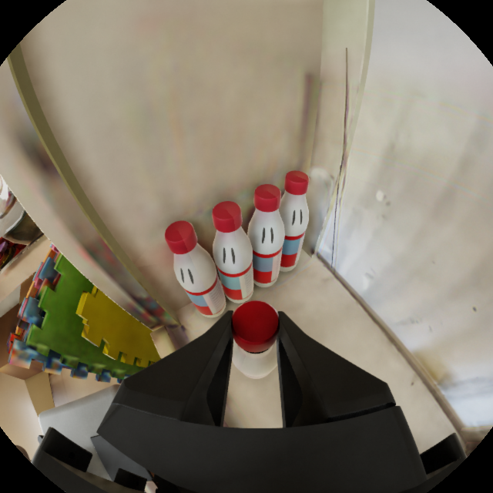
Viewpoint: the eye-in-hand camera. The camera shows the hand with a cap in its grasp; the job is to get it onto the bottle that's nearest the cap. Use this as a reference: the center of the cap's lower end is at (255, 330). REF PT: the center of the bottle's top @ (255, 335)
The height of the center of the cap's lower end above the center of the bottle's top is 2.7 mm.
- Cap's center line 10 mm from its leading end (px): (255, 324)
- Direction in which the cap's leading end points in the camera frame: [0.03, 0.68, 0.73]
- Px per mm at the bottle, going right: 1.8
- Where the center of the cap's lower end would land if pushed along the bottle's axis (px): (255, 331)
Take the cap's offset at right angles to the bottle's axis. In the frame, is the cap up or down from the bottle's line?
It's up from the line in the frame.
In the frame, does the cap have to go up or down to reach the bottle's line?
It has to go down in the frame.
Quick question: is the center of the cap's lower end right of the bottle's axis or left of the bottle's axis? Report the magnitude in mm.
Left, 0.3 mm
